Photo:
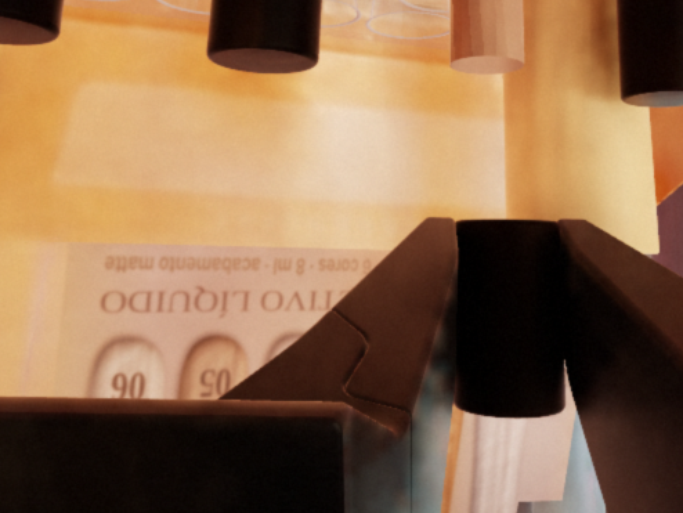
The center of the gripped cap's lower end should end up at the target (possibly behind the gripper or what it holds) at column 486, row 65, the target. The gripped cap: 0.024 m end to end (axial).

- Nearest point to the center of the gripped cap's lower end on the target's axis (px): (488, 220)
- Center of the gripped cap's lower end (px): (506, 220)
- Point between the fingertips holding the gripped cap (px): (496, 254)
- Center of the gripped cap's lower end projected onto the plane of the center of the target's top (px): (503, 65)
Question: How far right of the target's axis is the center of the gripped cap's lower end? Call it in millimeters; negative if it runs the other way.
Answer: 2.5
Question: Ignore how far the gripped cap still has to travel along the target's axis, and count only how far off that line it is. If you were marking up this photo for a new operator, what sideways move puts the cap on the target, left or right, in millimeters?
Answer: Left, 2.5 mm
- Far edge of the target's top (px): (487, 74)
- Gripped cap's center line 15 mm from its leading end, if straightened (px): (508, 335)
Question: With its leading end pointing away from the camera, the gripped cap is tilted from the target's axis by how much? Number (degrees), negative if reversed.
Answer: -0.7
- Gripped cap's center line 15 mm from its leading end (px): (508, 335)
